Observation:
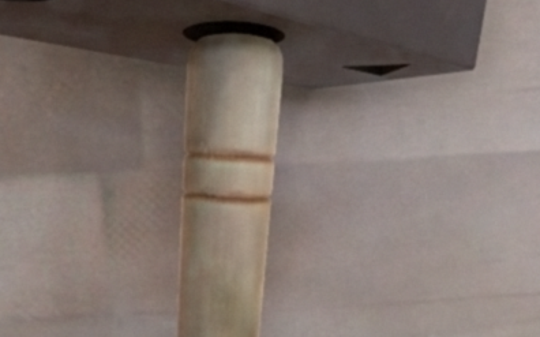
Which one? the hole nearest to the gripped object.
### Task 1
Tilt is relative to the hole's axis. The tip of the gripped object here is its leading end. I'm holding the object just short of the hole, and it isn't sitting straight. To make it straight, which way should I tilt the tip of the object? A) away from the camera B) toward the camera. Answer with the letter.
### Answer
A

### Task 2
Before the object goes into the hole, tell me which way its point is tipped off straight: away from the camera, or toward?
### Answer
Toward
